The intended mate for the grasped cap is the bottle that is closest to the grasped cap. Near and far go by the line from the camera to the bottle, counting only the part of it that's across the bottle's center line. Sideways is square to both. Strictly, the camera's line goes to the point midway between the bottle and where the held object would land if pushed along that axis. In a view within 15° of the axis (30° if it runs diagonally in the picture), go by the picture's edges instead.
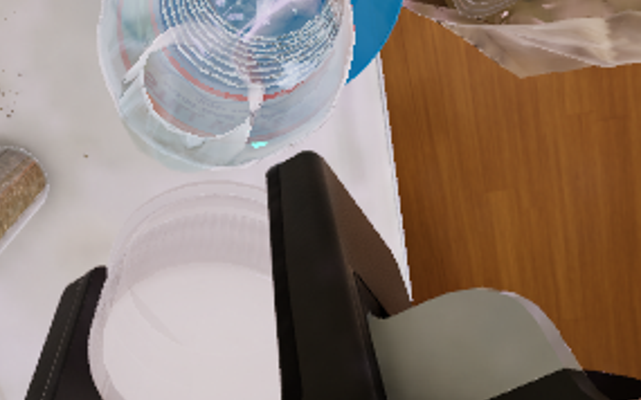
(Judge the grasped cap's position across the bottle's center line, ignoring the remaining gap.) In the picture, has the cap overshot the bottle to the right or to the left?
It has overshot to the right.
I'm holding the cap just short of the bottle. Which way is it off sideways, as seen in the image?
Right.
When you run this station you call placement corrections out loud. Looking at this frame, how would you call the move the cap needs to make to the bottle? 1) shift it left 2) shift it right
1
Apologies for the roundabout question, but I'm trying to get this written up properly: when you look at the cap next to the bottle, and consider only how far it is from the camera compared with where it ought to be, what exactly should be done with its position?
Move it closer to the camera
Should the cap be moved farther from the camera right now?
No
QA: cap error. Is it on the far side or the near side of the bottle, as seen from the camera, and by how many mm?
Far side, 4 mm
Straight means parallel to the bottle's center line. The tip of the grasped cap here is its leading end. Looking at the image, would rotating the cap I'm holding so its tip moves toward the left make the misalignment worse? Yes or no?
Yes
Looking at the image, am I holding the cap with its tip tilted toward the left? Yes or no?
Yes
